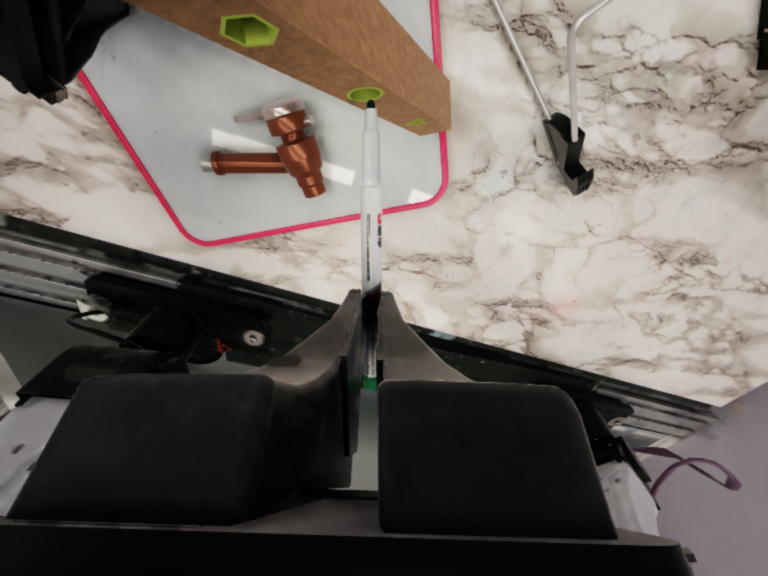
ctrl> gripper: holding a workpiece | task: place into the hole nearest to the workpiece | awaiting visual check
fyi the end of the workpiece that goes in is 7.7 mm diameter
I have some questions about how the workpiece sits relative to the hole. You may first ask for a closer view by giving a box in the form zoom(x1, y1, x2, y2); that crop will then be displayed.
zoom(290, 30, 430, 170)
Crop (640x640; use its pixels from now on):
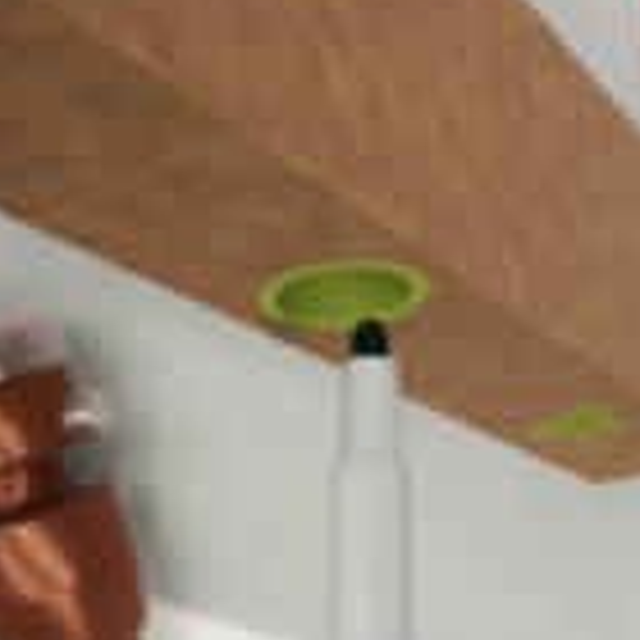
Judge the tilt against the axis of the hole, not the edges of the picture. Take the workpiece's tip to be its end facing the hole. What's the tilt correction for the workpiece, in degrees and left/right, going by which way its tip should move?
5° left
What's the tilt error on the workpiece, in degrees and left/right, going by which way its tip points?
5° right
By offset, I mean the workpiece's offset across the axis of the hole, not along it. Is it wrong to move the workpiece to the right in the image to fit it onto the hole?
Yes
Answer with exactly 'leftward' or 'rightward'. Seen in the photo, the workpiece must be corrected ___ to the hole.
leftward
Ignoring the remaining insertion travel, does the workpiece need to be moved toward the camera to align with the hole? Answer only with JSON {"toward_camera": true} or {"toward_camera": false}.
{"toward_camera": false}
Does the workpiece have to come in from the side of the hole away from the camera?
No
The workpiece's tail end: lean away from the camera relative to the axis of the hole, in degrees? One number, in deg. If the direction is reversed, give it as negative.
-1
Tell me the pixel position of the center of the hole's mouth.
x=344, y=296
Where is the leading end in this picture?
x=369, y=319
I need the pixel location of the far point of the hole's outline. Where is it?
x=346, y=321
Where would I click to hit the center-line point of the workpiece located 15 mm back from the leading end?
x=370, y=498
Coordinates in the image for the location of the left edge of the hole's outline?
x=273, y=302
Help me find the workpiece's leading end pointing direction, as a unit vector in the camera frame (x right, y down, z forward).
[0.01, -0.97, -0.24]
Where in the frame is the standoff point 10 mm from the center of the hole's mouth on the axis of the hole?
x=354, y=411
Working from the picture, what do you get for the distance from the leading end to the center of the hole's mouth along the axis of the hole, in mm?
5
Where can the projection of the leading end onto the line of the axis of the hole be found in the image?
x=348, y=349
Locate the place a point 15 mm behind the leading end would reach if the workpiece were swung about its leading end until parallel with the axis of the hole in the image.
x=385, y=498
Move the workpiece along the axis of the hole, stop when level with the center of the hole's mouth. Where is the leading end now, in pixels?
x=365, y=262
